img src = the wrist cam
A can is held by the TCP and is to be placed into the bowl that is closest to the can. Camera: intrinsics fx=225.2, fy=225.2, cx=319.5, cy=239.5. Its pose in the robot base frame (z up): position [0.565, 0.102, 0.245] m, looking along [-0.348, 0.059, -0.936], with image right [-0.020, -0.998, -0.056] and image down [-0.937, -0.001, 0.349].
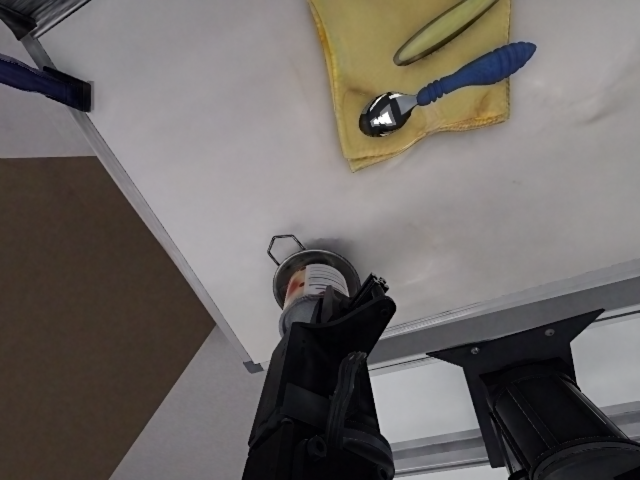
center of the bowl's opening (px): (316, 290)
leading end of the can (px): (317, 289)
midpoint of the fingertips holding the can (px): (334, 298)
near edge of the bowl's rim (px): (321, 252)
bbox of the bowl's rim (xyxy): [276, 252, 357, 323]
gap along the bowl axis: 6.4 mm
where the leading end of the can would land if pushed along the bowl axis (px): (317, 286)
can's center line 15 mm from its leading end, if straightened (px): (316, 297)
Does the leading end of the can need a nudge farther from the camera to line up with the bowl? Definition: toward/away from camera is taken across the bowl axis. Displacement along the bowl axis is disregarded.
yes
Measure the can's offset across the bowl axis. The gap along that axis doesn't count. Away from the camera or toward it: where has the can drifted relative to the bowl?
Toward it
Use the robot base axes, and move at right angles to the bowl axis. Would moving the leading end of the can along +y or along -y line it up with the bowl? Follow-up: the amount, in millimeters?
+y, 1.7 mm
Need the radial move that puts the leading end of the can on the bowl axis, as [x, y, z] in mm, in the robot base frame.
[-5.0, 1.7, 0.0]
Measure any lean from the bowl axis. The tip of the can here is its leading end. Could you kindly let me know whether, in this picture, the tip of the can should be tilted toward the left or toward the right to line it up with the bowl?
The tip should be tilted toward the right.
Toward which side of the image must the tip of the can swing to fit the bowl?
Right
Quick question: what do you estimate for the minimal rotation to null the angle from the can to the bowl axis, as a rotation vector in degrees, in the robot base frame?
[-4, 2, 0]
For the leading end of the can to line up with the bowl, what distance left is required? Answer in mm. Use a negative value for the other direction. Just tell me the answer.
1.1
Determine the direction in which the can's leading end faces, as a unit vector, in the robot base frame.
[0.03, 0.07, -1.00]
